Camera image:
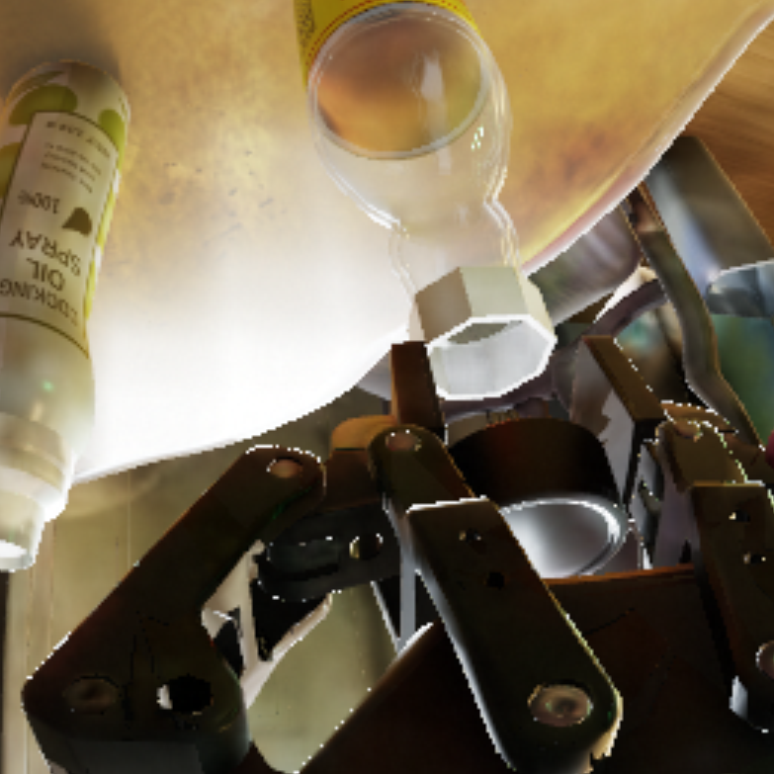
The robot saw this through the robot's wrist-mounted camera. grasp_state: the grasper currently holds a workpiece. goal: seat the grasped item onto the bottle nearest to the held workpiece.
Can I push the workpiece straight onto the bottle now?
Not yet. Tilt the workpiece's back end 2.1° right and 8.9° away from the camera, pivoting on its leading end. Then slide it straight on.
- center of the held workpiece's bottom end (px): [516, 475]
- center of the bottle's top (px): [487, 359]
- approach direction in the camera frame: [-0.15, -0.76, 0.63]
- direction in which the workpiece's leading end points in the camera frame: [-0.08, -0.67, 0.74]
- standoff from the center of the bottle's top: 28.2 mm
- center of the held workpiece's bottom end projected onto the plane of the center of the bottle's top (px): [484, 357]
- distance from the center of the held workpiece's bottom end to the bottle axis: 0.9 mm
